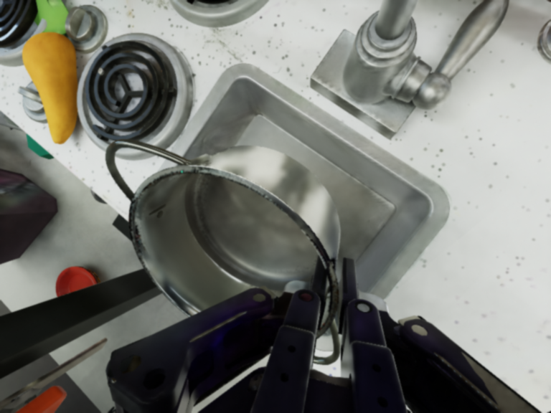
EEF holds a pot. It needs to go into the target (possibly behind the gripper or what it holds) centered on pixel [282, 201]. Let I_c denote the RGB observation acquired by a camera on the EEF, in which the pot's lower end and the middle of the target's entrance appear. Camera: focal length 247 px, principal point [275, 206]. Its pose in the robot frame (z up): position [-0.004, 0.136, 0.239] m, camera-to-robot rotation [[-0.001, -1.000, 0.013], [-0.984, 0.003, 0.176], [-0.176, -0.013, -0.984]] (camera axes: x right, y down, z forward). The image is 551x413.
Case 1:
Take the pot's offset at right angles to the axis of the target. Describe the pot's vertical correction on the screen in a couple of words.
Move it up

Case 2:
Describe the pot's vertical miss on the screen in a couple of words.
Too far down

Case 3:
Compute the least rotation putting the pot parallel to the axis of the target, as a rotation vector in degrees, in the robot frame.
[12, 29, 0]

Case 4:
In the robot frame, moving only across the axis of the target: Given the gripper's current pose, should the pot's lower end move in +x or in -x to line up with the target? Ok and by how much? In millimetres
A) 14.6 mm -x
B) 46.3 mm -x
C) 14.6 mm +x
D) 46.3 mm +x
C

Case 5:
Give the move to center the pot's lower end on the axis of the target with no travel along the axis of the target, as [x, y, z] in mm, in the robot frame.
[14.6, -7.5, 0.0]

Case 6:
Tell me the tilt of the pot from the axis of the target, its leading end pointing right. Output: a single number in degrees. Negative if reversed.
+11

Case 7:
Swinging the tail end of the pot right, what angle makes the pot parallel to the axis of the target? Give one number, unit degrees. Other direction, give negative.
+11

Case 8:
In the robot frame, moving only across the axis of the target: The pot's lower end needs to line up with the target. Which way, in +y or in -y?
-y

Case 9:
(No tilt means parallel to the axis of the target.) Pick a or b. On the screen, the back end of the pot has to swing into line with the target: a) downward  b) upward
b

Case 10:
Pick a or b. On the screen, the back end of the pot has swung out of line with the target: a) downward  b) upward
a
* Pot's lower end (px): [263, 218]
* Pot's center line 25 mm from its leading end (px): [249, 237]
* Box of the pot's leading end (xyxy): [204, 152, 331, 270]
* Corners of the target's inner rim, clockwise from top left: [238, 71], [440, 203], [329, 342], [154, 199]
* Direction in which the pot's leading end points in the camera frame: [0.34, -0.47, 0.81]
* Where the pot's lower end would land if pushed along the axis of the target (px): [274, 216]
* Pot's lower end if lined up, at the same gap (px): [272, 199]
